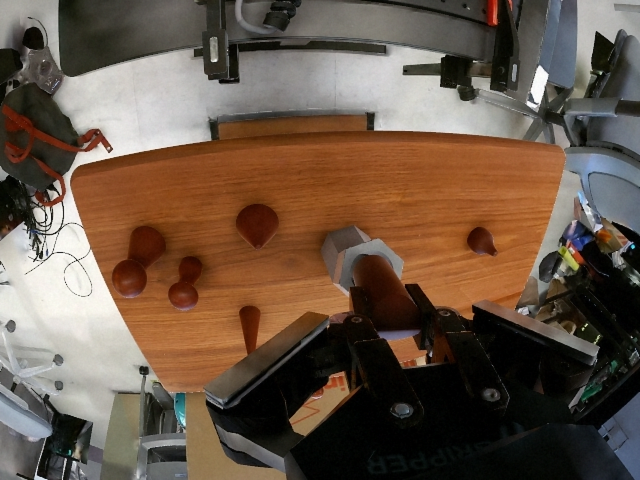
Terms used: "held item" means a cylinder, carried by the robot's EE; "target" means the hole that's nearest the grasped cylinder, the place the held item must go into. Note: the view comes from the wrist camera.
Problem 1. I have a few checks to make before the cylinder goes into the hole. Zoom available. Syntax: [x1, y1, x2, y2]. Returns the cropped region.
[290, 210, 450, 370]
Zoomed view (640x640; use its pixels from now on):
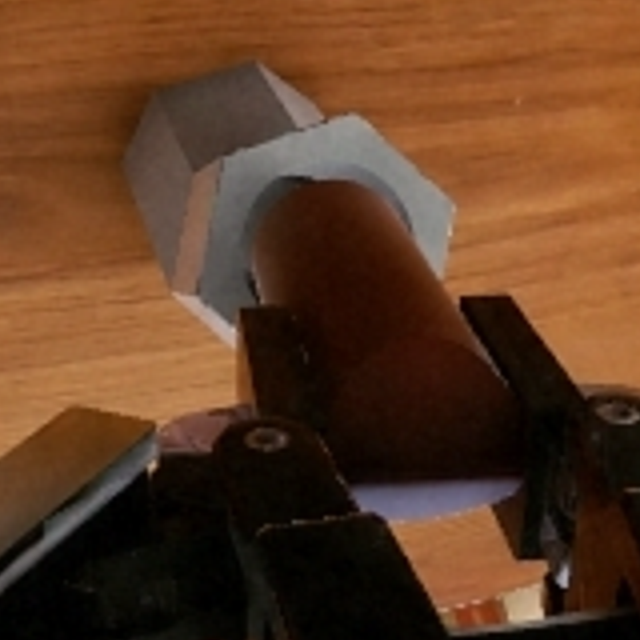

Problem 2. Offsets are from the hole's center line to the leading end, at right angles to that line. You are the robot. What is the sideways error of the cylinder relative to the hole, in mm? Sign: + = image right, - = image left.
-3 mm

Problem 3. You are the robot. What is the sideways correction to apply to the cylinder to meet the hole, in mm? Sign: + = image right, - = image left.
+3 mm

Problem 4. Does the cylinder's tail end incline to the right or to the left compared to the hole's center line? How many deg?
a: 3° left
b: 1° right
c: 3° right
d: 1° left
a

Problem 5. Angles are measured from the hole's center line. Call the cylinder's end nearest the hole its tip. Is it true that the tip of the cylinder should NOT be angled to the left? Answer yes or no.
no

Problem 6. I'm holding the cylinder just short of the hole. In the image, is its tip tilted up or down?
Up
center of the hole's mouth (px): [329, 249]
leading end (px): [329, 253]
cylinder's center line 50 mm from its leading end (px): [386, 384]
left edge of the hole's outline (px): [240, 250]
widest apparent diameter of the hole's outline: 180 px
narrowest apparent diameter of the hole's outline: 173 px
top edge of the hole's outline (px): [328, 159]

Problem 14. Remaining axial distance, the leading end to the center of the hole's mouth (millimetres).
Can't tell exactly when looking along the axis: roughly 0 to 16 mm. A look from the side would help.
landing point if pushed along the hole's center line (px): [314, 254]
